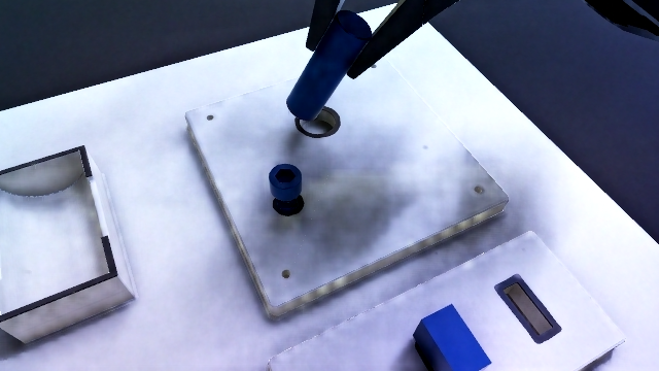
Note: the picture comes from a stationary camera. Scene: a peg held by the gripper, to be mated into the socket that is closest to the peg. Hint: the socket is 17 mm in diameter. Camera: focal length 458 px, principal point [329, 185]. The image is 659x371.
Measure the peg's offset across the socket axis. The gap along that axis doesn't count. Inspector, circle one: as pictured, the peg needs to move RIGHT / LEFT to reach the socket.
Right
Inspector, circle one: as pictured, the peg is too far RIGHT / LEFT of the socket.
Left
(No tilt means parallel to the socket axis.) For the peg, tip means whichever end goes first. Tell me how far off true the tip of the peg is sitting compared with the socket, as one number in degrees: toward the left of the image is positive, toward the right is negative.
26°
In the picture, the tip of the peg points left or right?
left
